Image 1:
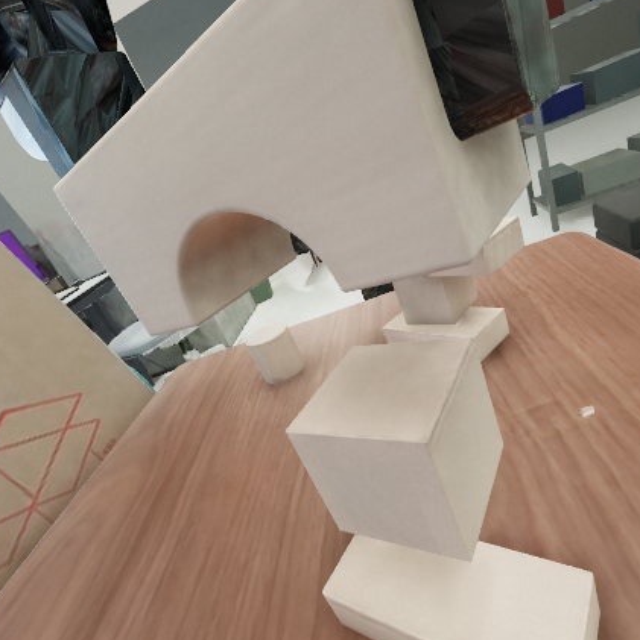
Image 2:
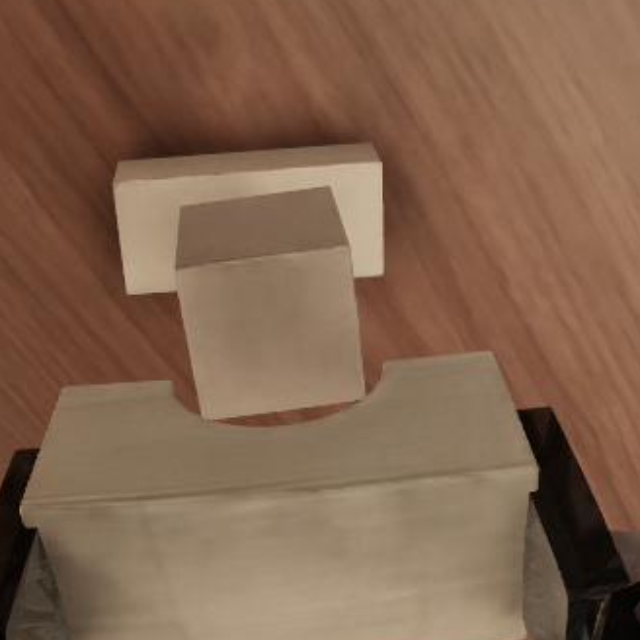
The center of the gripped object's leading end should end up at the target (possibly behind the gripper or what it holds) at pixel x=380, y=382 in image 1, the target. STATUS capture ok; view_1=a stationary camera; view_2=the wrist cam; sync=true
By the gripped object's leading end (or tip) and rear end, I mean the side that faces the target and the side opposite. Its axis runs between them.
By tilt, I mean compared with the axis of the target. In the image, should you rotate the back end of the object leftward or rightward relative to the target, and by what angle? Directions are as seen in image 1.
Rightward, 2°
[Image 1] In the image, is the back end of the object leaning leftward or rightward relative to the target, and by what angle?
Leftward, 2°
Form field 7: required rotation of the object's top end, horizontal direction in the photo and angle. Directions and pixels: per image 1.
Right, 2°
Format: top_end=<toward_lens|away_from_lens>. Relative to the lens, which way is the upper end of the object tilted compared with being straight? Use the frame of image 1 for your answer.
top_end=away_from_lens
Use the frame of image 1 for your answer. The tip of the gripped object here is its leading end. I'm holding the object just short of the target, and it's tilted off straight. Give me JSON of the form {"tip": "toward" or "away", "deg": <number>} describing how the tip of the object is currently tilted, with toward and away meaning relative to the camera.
{"tip": "toward", "deg": 3}
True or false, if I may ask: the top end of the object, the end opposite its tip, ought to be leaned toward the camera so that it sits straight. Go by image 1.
True
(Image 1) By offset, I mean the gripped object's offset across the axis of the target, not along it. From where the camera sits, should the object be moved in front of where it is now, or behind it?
behind
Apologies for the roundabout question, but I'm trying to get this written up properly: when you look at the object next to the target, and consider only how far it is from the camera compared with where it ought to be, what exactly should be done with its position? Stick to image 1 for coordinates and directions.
Move it farther from the camera
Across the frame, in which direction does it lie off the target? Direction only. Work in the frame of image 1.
left
